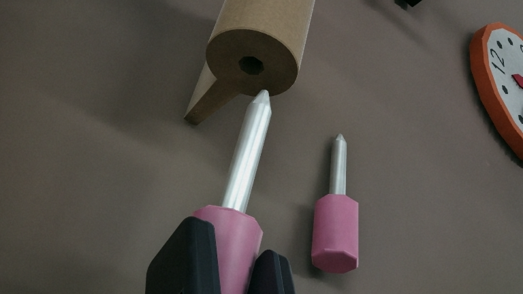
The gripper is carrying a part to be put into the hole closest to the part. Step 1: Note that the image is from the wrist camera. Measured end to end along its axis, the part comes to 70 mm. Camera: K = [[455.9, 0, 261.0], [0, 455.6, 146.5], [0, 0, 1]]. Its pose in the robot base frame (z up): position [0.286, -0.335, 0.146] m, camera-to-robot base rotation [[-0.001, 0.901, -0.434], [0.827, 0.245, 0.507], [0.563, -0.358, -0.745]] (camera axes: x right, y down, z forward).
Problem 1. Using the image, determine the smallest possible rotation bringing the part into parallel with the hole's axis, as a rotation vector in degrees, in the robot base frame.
[-1, -5, -2]

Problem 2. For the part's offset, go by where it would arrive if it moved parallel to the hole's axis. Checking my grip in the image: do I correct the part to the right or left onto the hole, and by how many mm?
Left, 6.3 mm

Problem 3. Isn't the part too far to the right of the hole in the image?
Yes

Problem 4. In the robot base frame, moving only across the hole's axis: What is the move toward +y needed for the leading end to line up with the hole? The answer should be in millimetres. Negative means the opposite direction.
-5.6

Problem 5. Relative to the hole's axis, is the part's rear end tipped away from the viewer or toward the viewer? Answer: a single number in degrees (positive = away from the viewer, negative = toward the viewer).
6

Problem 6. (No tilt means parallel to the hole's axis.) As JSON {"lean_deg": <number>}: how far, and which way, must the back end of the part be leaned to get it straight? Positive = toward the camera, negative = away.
{"lean_deg": 6}

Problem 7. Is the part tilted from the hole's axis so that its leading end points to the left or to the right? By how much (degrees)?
0°

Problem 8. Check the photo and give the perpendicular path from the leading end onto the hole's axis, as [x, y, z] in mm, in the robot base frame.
[-1.5, -5.6, -2.4]

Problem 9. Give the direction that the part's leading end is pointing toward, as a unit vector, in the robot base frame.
[-0.97, 0.21, 0.09]

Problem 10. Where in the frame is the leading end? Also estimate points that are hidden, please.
(264, 91)

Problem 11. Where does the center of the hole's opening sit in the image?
(251, 65)

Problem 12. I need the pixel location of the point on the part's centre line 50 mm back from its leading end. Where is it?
(221, 246)

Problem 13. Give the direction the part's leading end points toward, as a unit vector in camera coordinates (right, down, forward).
[0.23, -0.86, 0.46]

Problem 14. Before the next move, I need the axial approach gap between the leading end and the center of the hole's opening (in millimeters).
8.4 mm

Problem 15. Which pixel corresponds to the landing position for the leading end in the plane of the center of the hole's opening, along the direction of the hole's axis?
(270, 71)
